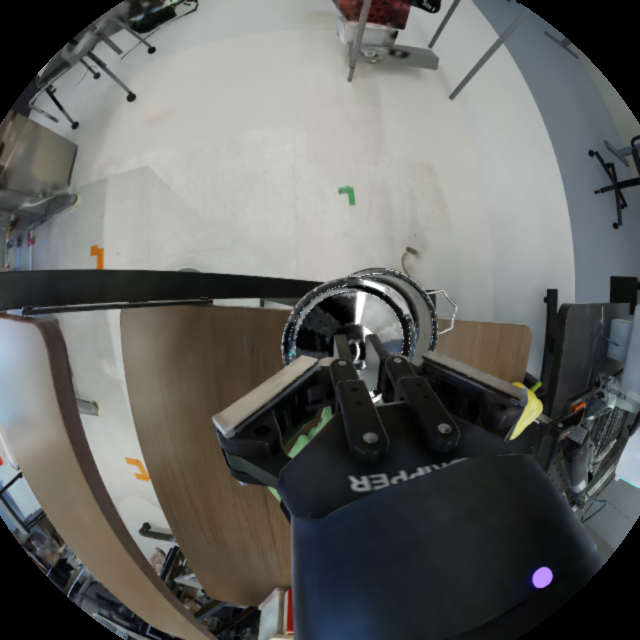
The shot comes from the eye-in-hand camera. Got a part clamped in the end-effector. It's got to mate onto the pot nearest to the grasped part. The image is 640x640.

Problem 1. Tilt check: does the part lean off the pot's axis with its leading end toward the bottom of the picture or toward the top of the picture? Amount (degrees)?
3.2 deg up
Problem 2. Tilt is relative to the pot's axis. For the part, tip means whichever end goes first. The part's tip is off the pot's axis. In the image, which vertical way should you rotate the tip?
Down
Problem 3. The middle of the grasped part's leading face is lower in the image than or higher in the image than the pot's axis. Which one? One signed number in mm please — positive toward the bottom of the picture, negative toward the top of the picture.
7.2
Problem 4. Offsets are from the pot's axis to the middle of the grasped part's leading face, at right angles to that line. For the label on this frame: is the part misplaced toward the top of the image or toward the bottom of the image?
Bottom
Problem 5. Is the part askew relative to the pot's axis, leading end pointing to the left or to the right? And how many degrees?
3.0 deg left
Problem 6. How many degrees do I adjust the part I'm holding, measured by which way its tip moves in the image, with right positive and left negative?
3.0°
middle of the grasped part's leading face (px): (351, 347)
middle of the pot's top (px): (379, 335)
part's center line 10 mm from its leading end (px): (354, 351)
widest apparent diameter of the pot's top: 132 px
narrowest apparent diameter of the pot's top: 124 px
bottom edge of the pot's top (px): (376, 397)
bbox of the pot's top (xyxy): [312, 267, 438, 397]
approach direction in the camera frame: [-0.04, -0.13, 0.99]
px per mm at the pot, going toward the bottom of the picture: 1.3
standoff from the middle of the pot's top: 5.2 mm
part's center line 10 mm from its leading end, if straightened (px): (353, 350)
